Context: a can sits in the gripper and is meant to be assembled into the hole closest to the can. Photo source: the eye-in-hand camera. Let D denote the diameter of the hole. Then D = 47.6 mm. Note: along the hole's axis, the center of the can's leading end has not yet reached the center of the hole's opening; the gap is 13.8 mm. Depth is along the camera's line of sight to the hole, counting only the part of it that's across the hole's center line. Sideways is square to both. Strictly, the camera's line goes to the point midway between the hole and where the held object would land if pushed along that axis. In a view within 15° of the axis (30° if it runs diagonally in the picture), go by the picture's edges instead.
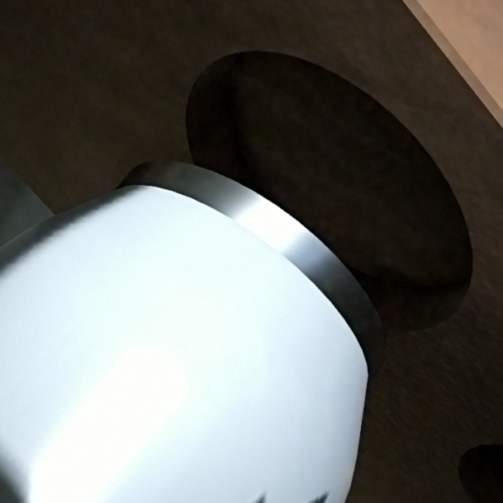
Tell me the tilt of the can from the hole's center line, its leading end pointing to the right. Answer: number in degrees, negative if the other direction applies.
-6
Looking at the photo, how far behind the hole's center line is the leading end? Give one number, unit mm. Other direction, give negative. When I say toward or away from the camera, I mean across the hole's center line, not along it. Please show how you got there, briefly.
Leading end at (243, 281), hole at (309, 208)
Gap along the axis ≈ 13.8 mm
Pushed straight in, it lands at (303, 219)
Its miss has a component of 11.9 px away from the viewer
Scale that way ≈ 3.75 px/mm
Offset = 11.9 / 3.75 = 3.2 mm
Final answer: 3.2
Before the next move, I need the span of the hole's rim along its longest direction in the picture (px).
349
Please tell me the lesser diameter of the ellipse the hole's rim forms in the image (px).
199
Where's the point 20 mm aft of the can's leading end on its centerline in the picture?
(151, 401)
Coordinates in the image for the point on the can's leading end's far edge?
(208, 317)
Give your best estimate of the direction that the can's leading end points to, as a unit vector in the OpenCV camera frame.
[0.57, -0.70, 0.43]
